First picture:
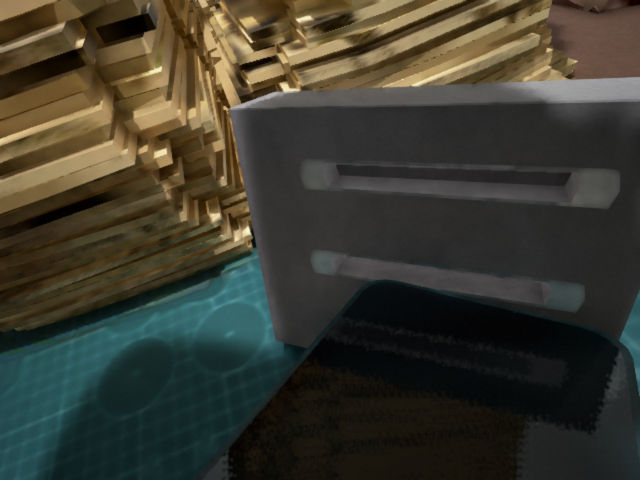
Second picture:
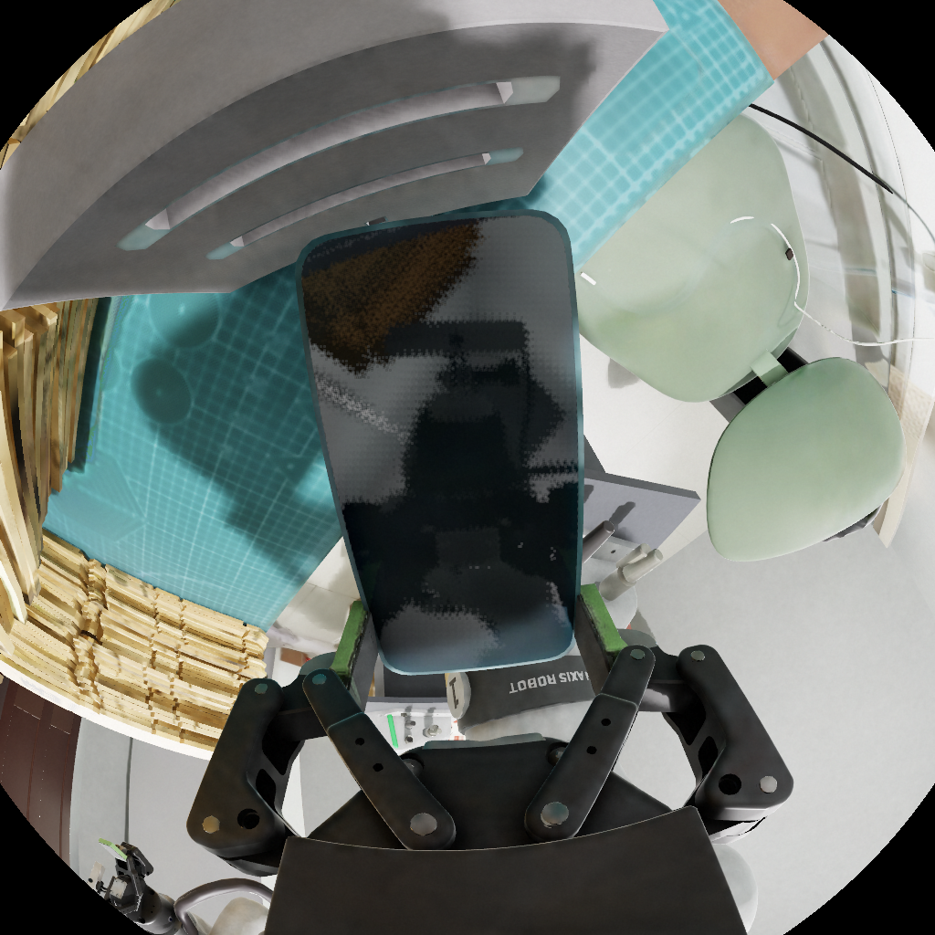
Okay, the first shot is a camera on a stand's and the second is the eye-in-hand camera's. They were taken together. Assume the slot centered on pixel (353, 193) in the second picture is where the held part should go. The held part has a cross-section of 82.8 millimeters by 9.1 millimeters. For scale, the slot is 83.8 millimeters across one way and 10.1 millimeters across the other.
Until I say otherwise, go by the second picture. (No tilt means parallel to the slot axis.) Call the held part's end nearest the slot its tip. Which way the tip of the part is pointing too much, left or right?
It points too much to the right.
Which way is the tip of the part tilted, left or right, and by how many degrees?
Right, 9 degrees
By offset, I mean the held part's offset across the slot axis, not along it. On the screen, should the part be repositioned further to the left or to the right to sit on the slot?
It should be repositioned further to the left.
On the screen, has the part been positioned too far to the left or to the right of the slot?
It has been positioned too far to the right.
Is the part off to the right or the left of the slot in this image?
The right
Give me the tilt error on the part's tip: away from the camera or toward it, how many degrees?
Away from the camera, 3°
